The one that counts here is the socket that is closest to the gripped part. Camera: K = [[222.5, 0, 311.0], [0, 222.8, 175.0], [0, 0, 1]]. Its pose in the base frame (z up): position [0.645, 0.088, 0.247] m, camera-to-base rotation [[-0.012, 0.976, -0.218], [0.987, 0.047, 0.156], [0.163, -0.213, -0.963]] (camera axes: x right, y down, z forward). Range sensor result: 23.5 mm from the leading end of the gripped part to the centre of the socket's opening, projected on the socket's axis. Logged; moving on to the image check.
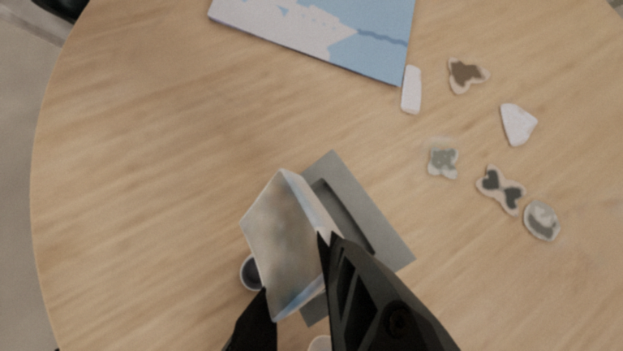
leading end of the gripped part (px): (299, 238)
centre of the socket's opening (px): (318, 234)
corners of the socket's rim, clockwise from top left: (268, 217), (323, 175), (379, 255), (313, 299)
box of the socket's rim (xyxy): [268, 175, 379, 299]
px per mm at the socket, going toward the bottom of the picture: 1.5
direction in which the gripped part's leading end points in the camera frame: [0.57, 0.21, 0.80]
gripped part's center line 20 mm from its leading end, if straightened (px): (285, 241)
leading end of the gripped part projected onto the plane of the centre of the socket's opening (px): (312, 236)

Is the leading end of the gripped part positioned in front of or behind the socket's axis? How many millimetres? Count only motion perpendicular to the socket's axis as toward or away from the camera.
behind, 5.0 mm

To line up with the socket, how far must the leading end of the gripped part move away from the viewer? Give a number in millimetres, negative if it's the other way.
-5.0

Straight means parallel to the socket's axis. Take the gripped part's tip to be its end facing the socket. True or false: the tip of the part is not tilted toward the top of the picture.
True

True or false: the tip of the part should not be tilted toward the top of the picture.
False

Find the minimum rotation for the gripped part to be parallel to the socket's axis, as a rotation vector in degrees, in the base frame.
[-15, 2, 1]

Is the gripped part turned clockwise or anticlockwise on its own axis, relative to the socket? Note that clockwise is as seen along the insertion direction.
anticlockwise

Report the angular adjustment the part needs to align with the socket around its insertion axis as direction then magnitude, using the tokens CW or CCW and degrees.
CW 3

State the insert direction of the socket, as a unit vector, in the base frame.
[-0.02, 0.47, -0.88]

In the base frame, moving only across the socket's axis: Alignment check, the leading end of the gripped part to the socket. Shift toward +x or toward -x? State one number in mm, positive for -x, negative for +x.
+1.2

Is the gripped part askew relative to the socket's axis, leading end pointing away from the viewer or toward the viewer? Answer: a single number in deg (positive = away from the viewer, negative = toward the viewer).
-15

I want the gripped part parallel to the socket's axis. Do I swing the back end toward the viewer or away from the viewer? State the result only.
toward

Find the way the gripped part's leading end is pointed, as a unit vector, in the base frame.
[0.02, 0.69, -0.72]

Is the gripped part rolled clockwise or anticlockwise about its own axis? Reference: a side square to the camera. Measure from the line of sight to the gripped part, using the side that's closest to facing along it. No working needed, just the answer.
anticlockwise

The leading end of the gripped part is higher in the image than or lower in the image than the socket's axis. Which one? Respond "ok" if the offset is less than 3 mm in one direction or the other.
ok

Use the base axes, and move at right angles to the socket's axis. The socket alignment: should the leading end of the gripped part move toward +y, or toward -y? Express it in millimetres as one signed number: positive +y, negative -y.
+4.3
